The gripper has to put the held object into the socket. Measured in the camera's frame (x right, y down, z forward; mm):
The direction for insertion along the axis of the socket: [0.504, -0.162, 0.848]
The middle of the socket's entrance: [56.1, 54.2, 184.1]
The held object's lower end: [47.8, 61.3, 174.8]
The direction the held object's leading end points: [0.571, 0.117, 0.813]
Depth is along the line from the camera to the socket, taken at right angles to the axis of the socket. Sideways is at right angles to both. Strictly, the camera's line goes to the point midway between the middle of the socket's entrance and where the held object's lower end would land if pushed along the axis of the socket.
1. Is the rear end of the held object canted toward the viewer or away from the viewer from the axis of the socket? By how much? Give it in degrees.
toward, 12.1 deg
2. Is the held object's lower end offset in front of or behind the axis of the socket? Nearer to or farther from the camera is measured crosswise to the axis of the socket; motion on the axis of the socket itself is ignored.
behind
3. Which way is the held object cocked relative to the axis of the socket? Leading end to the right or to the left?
right
